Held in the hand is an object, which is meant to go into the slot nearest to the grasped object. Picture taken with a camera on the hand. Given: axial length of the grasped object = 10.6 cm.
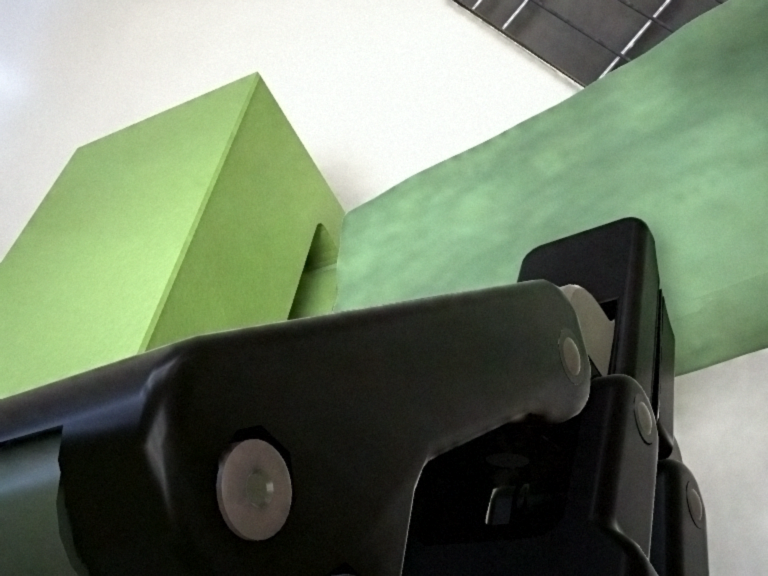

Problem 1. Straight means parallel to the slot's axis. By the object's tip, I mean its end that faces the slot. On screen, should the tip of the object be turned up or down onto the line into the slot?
up
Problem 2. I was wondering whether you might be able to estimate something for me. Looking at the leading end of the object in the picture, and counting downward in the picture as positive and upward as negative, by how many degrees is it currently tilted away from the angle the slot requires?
+9.4°
